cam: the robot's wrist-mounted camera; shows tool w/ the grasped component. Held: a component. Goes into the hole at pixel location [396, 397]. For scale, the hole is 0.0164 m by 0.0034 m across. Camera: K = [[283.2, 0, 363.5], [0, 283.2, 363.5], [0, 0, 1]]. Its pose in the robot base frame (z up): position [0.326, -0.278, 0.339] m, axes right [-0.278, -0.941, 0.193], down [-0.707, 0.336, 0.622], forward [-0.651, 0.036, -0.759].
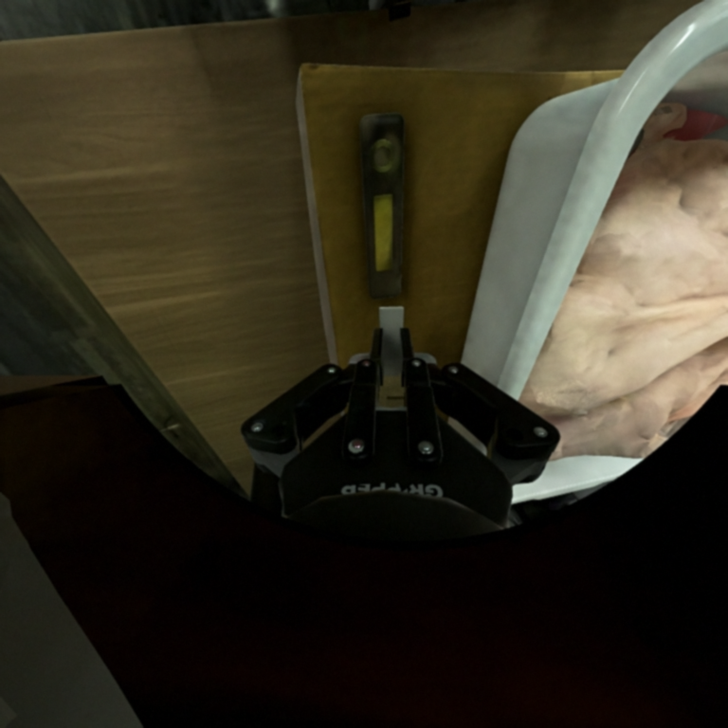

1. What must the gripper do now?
Tilt the component's rear end 3° toward the camera, pivoting on its leading end. Move the component 4.2 mm right and 2.4 mm toward the camera. Then slide it straight in.
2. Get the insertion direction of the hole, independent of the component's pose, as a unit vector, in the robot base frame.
[-0.97, 0.23, 0.00]
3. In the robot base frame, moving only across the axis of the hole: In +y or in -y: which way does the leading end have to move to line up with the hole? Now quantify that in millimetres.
-y, 3.2 mm
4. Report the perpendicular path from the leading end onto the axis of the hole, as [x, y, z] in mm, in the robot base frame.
[-0.7, -3.2, 3.4]
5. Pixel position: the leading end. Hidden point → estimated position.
[391, 375]
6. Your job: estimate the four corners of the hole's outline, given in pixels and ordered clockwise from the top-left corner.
[386, 396], [407, 396], [407, 399], [386, 399]
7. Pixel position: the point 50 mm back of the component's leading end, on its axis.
[391, 315]
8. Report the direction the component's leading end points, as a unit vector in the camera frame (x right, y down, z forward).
[0.06, 0.80, 0.60]
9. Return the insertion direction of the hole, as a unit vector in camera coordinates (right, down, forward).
[0.06, 0.76, 0.64]
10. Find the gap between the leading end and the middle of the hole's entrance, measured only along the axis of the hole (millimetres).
21.7 mm
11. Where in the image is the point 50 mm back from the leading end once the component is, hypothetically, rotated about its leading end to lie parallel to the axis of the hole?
[392, 317]
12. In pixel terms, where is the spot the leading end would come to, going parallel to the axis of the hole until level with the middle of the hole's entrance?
[391, 395]
